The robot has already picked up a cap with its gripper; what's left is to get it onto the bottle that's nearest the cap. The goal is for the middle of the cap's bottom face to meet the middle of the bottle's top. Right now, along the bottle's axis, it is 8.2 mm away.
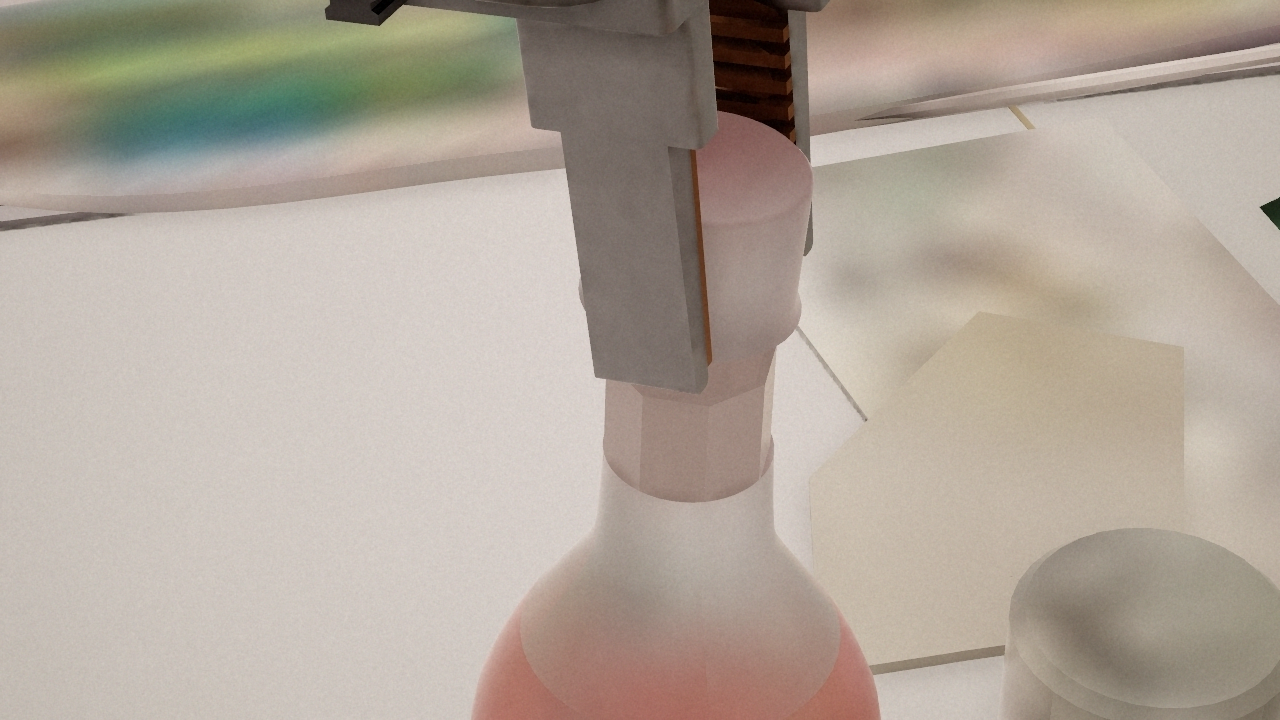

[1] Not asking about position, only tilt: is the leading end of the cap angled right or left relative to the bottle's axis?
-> left

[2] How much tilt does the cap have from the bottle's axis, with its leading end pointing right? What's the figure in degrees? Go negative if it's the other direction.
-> -4

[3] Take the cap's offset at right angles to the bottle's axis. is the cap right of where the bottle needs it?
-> no

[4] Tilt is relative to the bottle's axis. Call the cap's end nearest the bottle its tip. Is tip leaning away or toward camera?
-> toward

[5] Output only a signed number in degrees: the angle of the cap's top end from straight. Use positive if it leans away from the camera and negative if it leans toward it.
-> 3

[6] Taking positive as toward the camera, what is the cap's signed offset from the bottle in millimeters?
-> -2.2 mm

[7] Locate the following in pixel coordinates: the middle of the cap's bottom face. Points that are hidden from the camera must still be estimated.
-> (690, 296)

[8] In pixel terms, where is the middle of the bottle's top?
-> (692, 351)

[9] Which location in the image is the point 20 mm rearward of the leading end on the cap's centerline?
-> (705, 177)

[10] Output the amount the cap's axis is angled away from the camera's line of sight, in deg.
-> 56°

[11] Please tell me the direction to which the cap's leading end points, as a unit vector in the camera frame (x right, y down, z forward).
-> [-0.10, 0.81, 0.58]

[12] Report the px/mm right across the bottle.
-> 7.1

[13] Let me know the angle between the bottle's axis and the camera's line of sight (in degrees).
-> 52°
